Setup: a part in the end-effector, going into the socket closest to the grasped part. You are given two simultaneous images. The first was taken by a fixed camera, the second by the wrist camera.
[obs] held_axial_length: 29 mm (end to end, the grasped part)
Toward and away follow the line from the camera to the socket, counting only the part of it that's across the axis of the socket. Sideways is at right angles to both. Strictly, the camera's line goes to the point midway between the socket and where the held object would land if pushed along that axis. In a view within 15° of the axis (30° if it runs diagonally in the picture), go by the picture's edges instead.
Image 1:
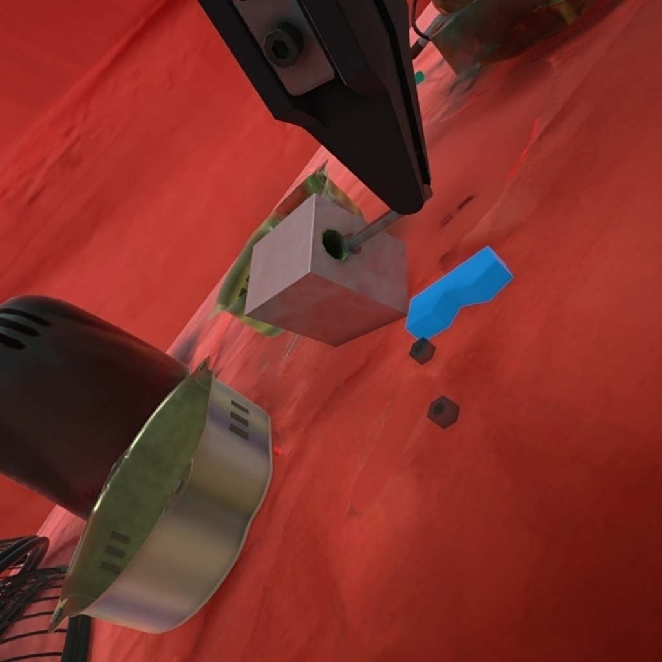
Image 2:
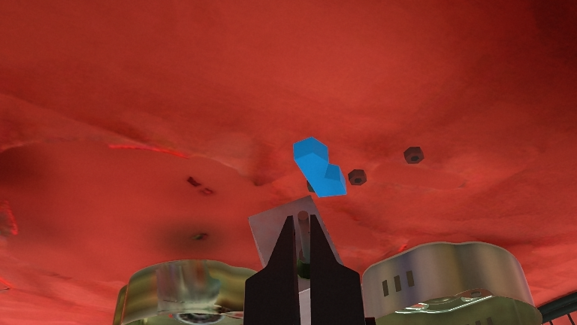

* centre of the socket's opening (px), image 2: (307, 267)

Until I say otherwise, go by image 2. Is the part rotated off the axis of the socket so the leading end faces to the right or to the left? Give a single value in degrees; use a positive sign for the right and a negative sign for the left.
-1
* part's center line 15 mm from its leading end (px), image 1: (385, 220)
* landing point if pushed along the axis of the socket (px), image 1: (341, 251)
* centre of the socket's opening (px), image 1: (335, 244)
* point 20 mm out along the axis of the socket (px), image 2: (303, 238)
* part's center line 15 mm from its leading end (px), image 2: (305, 236)
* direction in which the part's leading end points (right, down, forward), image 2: [0.08, 0.59, 0.81]
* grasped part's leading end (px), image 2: (308, 257)

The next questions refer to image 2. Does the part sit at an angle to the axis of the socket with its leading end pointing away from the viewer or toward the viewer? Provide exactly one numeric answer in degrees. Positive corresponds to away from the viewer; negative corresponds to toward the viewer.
+1

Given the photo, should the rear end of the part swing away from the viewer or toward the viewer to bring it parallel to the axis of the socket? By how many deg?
1 deg away
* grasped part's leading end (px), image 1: (347, 247)
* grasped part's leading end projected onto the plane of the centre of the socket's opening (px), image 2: (308, 260)
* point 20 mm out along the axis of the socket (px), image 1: (388, 207)

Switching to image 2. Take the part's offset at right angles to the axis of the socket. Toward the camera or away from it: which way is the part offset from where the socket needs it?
Away

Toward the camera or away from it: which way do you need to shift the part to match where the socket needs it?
Toward
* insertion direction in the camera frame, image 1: [-0.62, 0.30, 0.73]

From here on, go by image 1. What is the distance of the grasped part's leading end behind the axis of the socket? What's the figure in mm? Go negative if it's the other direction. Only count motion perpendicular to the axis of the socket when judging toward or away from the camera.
+0.6

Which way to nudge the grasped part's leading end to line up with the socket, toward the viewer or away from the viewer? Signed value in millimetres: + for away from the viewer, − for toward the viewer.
-0.6
